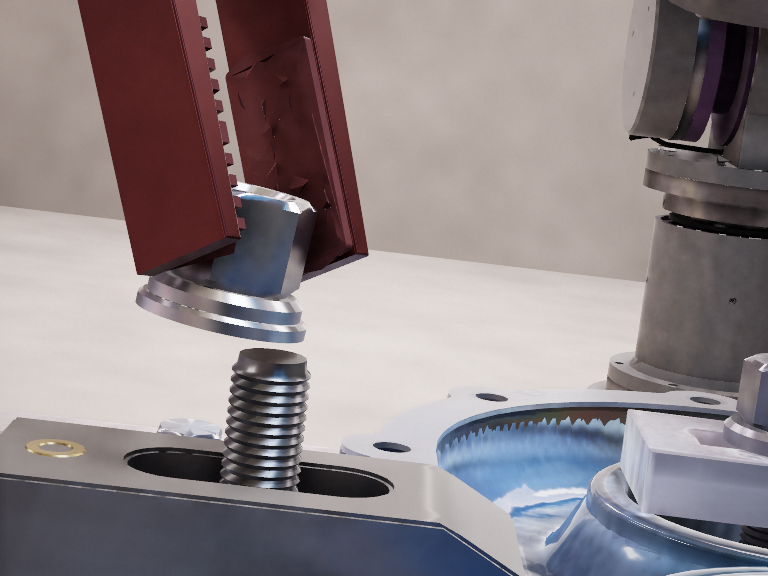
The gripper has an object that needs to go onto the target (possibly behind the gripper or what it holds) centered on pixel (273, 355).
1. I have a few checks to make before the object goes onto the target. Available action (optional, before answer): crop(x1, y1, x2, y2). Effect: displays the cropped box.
crop(120, 110, 460, 450)
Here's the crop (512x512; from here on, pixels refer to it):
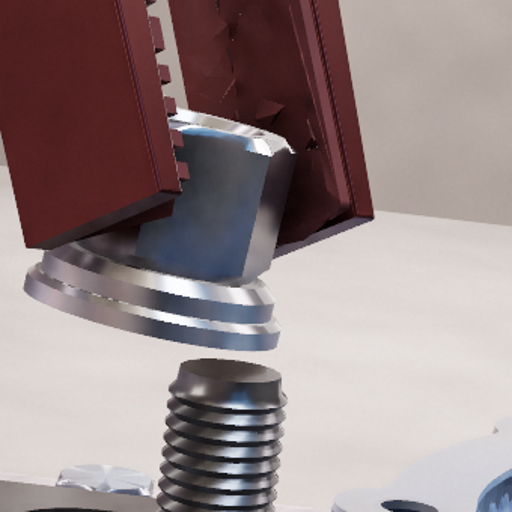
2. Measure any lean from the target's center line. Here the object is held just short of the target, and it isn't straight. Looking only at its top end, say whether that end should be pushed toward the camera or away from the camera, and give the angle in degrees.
Toward the camera, 3°
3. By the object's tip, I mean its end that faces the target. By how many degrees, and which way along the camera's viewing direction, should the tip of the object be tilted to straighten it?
3° away from the camera
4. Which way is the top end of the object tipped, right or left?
It's tipped right.
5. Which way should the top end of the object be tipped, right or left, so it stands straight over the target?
It should be tipped left.
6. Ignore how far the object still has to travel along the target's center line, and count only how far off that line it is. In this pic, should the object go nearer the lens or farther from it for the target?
Nearer
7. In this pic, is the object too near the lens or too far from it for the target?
Too far
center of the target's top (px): [231, 370]
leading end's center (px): [150, 316]
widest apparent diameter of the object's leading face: 260 px
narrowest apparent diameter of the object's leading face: 39 px
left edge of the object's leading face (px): [23, 286]
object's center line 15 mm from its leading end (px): [178, 198]
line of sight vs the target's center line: 78°
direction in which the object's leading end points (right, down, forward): [-0.24, 0.97, 0.11]
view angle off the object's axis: 81°
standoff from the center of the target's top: 5 mm
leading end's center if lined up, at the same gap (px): [235, 332]
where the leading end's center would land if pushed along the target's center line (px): [146, 353]
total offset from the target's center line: 11 mm
